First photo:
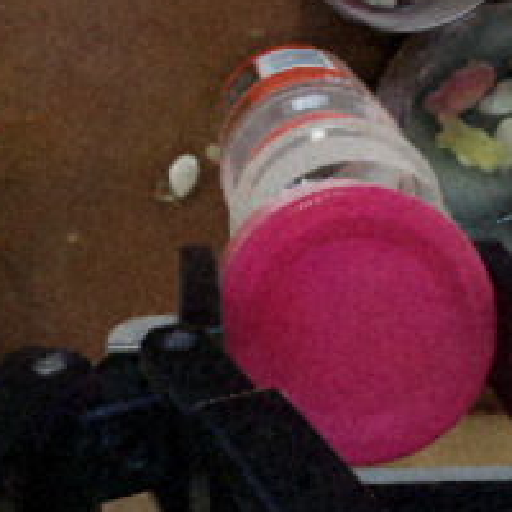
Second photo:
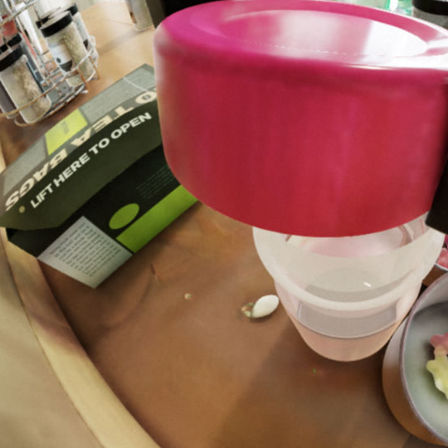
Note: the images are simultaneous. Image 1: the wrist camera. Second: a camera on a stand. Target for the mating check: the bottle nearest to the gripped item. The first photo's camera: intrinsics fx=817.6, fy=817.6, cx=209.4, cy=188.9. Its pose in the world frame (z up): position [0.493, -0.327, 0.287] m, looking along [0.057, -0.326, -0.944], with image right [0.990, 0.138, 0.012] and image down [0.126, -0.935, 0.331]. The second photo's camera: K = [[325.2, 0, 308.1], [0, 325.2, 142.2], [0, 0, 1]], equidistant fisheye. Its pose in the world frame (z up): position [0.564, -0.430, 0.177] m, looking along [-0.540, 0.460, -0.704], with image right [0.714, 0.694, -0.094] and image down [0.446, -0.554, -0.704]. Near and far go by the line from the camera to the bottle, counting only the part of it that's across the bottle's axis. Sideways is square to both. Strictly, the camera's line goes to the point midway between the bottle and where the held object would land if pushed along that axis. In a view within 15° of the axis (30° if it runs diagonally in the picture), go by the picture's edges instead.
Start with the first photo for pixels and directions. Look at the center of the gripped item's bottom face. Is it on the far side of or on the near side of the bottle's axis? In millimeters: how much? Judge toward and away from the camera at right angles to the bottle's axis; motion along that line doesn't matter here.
Far side, 3.5 mm
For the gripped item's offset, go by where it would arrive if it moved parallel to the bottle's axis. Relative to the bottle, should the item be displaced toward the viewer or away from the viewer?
Toward the viewer
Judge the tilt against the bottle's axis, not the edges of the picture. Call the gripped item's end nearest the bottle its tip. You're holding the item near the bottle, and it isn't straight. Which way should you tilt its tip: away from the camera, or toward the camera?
toward
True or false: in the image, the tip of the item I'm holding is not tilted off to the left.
False
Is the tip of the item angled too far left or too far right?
Too far left
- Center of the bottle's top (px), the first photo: x=338, y=228
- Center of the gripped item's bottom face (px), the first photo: x=338, y=308
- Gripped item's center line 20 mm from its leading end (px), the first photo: x=358, y=329
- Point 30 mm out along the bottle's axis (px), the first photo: x=362, y=284
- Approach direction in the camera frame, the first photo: [-0.01, -0.33, 0.94]
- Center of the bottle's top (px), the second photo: x=349, y=206
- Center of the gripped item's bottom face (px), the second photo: x=312, y=127
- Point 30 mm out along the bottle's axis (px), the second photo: x=349, y=115
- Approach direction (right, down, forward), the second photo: [0.09, 0.70, 0.70]
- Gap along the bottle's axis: 29.5 mm
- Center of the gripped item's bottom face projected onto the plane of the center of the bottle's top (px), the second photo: x=322, y=214
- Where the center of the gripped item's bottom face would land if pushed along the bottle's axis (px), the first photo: x=318, y=250
